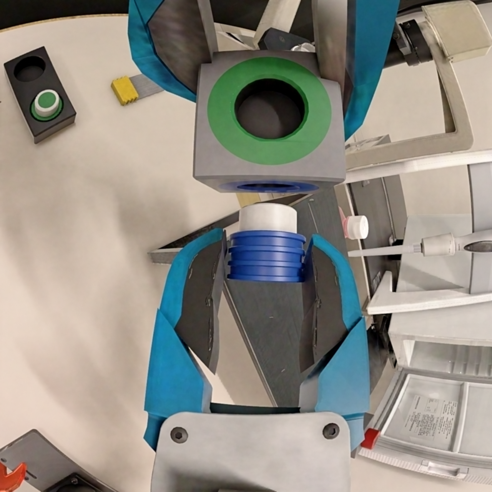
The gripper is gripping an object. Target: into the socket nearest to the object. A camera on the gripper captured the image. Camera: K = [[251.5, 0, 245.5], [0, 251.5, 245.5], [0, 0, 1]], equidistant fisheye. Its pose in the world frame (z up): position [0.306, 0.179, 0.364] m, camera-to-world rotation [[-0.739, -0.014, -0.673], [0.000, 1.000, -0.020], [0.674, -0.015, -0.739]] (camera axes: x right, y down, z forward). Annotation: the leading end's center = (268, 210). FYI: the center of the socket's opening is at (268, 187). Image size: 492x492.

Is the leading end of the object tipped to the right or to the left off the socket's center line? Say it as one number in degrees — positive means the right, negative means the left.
+1
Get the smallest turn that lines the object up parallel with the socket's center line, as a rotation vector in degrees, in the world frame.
[-9, 0, 11]
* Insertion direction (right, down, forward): [0.01, -0.99, -0.12]
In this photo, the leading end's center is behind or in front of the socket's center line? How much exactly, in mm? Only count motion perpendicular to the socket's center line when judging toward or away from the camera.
Unclear from this view: somewhere between 22.0 mm in front and 0.0 mm. I'd look again from closer, or from another side.
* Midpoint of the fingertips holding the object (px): (266, 249)
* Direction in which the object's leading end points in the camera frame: [0.04, -0.99, 0.12]
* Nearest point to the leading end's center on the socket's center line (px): (268, 211)
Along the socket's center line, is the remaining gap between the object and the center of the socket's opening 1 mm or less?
No
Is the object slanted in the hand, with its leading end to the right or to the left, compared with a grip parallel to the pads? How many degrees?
Left, 1°
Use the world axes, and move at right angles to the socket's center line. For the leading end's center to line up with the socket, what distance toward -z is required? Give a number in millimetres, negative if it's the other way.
+2.0
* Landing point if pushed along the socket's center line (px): (268, 186)
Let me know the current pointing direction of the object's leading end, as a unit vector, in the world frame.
[-0.10, -0.99, -0.05]
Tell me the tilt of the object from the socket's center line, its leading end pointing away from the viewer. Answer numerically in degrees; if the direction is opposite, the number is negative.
+14
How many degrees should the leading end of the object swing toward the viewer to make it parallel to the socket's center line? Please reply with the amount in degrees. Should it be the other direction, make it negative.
+14
